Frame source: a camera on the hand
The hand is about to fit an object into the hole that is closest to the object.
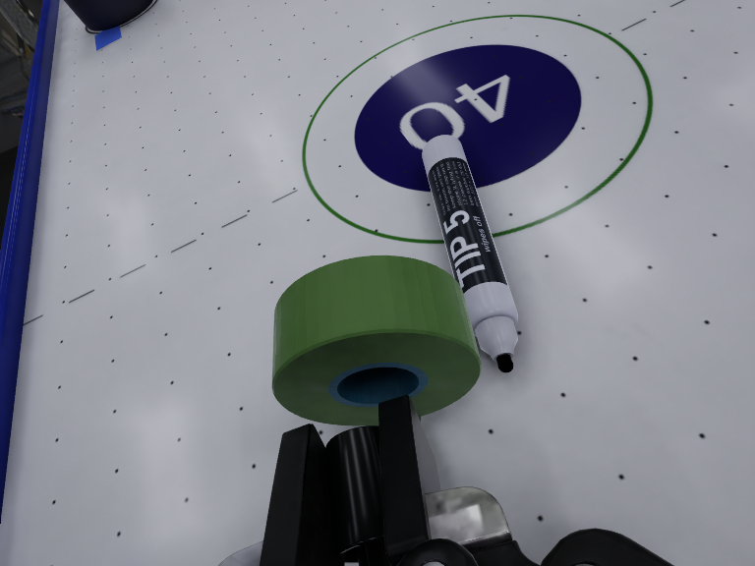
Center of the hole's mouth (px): (378, 386)
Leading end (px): (360, 440)
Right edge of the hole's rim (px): (419, 382)
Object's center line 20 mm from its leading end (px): (376, 534)
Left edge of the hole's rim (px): (337, 390)
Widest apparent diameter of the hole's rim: 82 px
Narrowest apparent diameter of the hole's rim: 36 px
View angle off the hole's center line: 64.9 degrees
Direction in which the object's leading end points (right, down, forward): [-0.19, -0.75, 0.63]
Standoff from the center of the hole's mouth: 13.0 mm
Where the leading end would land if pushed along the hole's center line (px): (355, 388)

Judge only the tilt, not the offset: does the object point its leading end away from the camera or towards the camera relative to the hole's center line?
Away

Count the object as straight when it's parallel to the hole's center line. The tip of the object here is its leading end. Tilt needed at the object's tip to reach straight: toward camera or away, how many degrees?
Toward, 2.8°

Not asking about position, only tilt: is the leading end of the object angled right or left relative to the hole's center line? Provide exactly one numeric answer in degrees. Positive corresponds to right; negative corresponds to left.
-5.3

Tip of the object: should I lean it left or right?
Right.
